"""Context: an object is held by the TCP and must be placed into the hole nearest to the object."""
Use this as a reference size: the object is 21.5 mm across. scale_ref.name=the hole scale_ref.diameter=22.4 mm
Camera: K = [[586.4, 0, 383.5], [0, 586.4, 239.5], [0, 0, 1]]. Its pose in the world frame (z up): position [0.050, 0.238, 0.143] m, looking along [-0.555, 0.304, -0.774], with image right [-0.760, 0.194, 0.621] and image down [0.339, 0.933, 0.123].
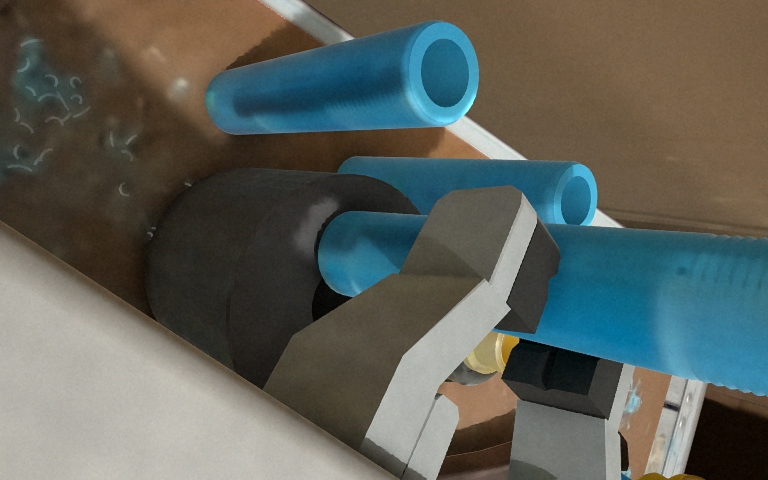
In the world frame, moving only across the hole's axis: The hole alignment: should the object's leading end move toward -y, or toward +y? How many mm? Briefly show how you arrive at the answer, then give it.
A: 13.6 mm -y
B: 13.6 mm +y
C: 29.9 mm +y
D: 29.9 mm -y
Move toward the bottom of the picture ≈ 12.6 mm, along [0.59, 0.81, 0.00]
Move away from the viewer ≈ 5.7 mm, along [-0.81, 0.59, 0.00]
y: 12.6 × 0.81 + 5.7 × 0.59 = 13.6 mm
Answer: B
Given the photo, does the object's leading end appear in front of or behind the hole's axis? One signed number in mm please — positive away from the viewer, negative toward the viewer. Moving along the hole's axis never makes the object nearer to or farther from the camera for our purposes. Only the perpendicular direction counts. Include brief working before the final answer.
Leading end at (351, 253), hole at (348, 303)
Gap along the axis ≈ 2.8 mm
Pushed straight in, it lands at (345, 251)
Its miss has a component of 17.7 px toward the viewer
Scale that way ≈ 3.08 px/mm
Offset = 17.7 / 3.08 = 5.7 mm
Answer: -5.7
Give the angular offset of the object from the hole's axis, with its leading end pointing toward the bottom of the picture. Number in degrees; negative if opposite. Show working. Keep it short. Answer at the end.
Leading end at (351, 253)
50 mm back along its center line: (512, 277)
If it were straight, that would be at (505, 290)
The difference has a component of 14.6 px toward the top of the picture
At about 5.25 px/mm, that's 14.6 / 5.25 = 2.8 mm
Its tail end leans asin(2.8 / 50) = 3° that way, so its leading end points toward the bottom of the picture
Answer: 3
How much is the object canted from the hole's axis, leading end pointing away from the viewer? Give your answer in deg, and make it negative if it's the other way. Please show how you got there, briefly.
If it were straight, the object would be seen about 36° from end-on
It's seen about 38° from end-on
Its tail end leans 38 - 36 = 2° away from the viewer, so its leading end points toward the viewer
Answer: -2
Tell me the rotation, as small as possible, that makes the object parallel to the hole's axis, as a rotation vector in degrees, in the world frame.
[-2, 3, 0]
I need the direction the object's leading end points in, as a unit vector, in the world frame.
[0.05, 0.03, -1.00]
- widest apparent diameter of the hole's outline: 86 px
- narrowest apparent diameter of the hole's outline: 67 px
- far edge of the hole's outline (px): (379, 311)
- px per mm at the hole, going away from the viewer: 3.0
